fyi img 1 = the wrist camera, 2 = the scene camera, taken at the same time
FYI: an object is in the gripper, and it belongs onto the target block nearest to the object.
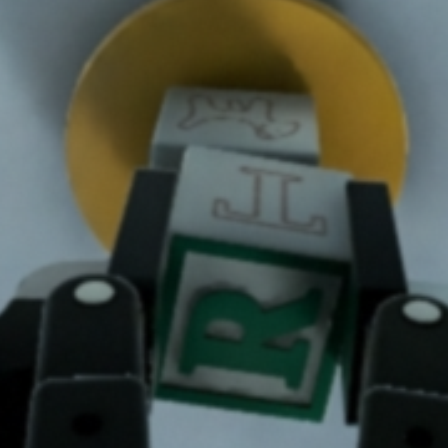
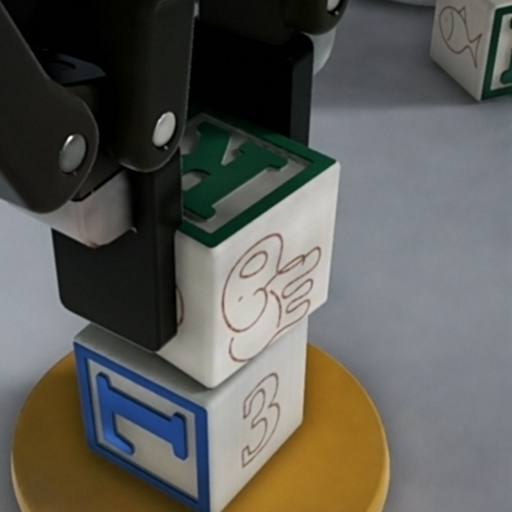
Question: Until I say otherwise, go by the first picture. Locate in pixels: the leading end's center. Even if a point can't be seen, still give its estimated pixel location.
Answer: (255, 231)
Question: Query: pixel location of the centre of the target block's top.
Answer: (230, 226)
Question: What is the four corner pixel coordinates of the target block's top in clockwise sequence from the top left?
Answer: (149, 143), (321, 154), (307, 305), (142, 297)
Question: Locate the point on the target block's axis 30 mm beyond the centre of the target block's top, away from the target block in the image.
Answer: (222, 320)
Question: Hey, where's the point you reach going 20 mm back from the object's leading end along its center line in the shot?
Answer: (252, 294)
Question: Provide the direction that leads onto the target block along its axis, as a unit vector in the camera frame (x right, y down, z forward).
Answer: [-0.06, -0.25, 0.97]
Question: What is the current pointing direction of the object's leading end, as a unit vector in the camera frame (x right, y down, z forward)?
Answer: [-0.06, -0.28, 0.96]
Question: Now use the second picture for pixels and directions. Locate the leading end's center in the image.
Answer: (205, 306)
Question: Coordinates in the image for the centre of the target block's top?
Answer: (189, 321)
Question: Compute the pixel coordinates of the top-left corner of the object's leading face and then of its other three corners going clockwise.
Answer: (85, 309), (200, 231), (329, 302), (211, 394)
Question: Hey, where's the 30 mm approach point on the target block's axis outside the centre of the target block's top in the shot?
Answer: (183, 182)
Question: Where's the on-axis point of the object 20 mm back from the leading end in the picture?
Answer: (205, 217)
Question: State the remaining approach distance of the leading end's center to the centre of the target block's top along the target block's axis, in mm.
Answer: 0.6 mm
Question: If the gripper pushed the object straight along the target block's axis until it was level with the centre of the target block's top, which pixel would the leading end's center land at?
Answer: (205, 308)
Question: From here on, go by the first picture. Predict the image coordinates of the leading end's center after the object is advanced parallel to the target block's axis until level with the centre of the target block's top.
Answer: (255, 229)
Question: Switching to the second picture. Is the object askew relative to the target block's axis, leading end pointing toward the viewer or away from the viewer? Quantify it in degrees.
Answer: 1.1° away
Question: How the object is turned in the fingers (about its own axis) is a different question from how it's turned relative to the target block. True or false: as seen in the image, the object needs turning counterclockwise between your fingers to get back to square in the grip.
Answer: True
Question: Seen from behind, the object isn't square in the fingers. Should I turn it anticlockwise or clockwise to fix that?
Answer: anticlockwise
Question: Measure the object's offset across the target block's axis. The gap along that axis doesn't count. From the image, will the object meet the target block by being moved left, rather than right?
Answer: Yes
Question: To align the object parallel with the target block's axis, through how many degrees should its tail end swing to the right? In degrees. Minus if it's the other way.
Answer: -1.2
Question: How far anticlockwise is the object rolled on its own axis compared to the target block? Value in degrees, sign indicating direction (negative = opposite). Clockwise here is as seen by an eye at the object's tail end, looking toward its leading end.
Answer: -7.0
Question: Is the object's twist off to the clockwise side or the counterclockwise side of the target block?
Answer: clockwise
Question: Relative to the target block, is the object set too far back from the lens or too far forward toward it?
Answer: Too far back from the lens, 3.3 mm.
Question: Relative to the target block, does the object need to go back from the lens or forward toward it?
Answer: Forward toward the lens, 3.3 mm.
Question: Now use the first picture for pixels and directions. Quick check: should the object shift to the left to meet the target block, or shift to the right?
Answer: It should shift to the left.
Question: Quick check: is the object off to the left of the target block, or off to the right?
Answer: It's off to the right.
